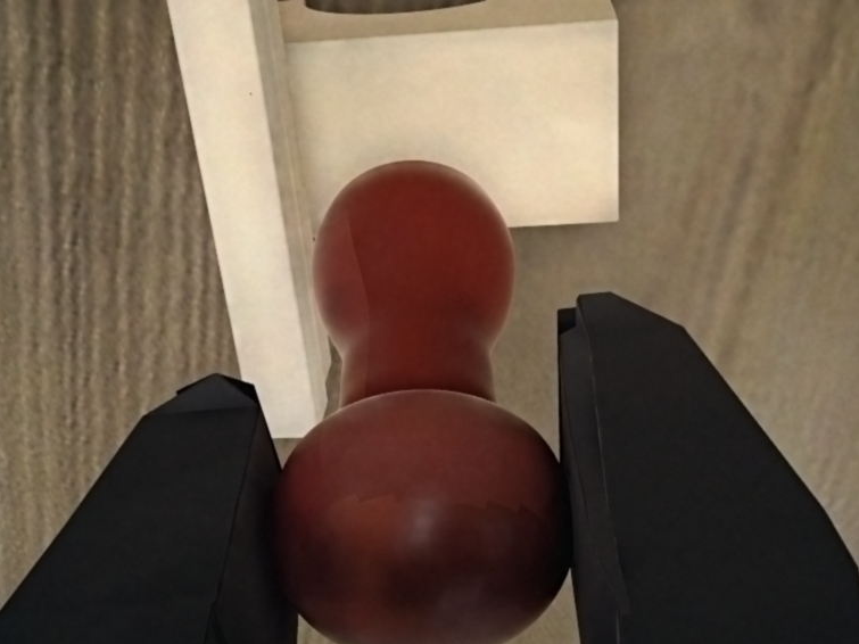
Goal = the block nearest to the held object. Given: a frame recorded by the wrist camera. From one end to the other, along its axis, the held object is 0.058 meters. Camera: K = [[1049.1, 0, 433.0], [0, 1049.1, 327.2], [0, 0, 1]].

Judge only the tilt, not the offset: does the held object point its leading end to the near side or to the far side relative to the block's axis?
Near side
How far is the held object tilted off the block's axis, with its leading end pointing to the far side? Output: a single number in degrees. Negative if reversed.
-8
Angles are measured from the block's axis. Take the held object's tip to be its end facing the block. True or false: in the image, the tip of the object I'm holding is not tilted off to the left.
False
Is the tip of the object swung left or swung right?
It's swung left.
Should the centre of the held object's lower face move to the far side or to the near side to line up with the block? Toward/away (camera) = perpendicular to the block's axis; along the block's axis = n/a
Near side
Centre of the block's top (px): x=459, y=135
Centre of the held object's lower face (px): x=412, y=236
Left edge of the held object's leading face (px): x=321, y=226
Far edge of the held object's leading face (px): x=399, y=307
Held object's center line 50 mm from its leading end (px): x=423, y=549
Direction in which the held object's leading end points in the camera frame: [-0.03, -0.62, 0.78]
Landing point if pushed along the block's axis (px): x=426, y=170
